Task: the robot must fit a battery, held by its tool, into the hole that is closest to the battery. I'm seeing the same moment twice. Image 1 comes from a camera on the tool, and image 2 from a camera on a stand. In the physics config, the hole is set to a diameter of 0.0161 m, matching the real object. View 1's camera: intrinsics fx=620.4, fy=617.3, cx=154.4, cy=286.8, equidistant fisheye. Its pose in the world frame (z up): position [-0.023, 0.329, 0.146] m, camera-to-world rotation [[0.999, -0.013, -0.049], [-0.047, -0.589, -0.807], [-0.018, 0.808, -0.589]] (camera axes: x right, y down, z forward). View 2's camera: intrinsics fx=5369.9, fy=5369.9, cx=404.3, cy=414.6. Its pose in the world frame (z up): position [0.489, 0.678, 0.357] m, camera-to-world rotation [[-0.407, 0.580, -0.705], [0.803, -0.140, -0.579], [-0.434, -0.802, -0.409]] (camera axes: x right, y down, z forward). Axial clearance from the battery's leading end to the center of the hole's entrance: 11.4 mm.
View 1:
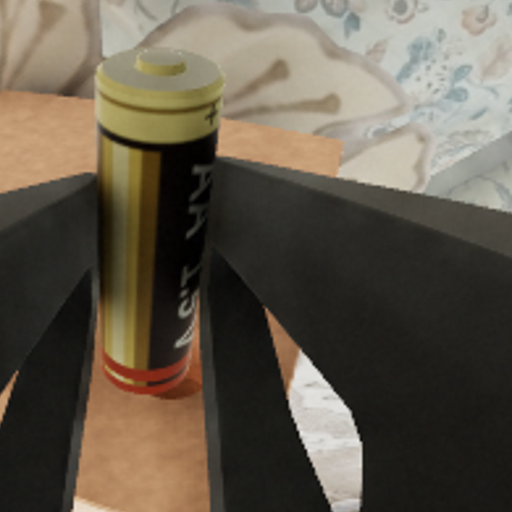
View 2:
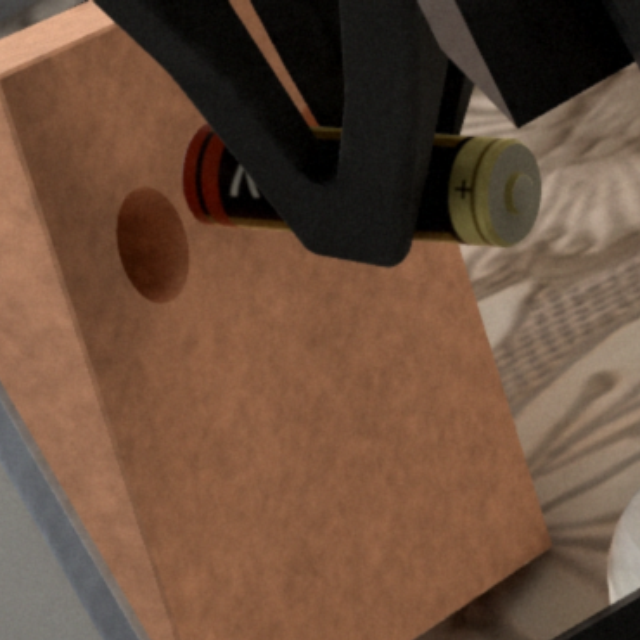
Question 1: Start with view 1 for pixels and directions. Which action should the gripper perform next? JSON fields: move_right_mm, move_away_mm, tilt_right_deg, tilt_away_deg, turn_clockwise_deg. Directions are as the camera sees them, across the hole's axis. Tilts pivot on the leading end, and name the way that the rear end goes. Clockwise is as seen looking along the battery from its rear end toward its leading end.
{"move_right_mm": 4.7, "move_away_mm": 6.3, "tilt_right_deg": -9, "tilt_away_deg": -11, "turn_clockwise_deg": 0}
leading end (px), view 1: [144, 362]
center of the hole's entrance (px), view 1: [172, 359]
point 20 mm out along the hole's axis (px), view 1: [164, 295]
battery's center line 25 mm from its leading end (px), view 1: [151, 237]
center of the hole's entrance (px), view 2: [153, 245]
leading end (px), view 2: [208, 173]
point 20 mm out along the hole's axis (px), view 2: [271, 218]
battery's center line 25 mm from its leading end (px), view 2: [362, 183]
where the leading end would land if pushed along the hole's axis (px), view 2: [141, 188]
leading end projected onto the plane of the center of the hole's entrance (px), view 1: [150, 394]
